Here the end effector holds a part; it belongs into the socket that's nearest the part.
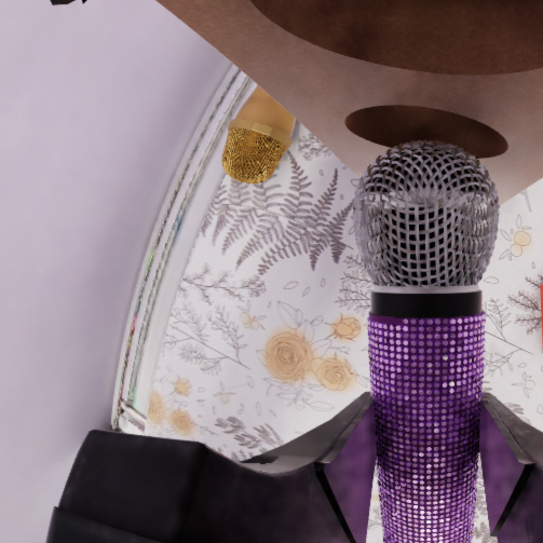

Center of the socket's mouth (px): (426, 135)
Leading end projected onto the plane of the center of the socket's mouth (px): (426, 141)
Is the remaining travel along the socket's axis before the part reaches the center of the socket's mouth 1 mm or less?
Yes
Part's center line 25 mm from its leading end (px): (426, 210)
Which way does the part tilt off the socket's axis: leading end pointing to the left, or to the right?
Left
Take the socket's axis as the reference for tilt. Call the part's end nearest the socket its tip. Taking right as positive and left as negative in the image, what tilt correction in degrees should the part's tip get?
9°
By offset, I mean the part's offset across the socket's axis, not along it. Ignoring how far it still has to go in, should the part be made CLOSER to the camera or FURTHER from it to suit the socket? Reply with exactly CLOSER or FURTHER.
CLOSER
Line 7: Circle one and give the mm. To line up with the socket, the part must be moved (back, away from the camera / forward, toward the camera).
Forward, toward the camera, 7.8 mm
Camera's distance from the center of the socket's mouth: 13.6 cm
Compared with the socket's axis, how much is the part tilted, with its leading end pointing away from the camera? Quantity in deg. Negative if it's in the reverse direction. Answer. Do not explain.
2
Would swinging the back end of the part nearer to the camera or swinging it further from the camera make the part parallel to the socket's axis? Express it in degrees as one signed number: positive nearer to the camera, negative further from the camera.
-2
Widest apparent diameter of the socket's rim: 165 px
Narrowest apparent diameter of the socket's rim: 47 px
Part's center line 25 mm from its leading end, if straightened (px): (414, 210)
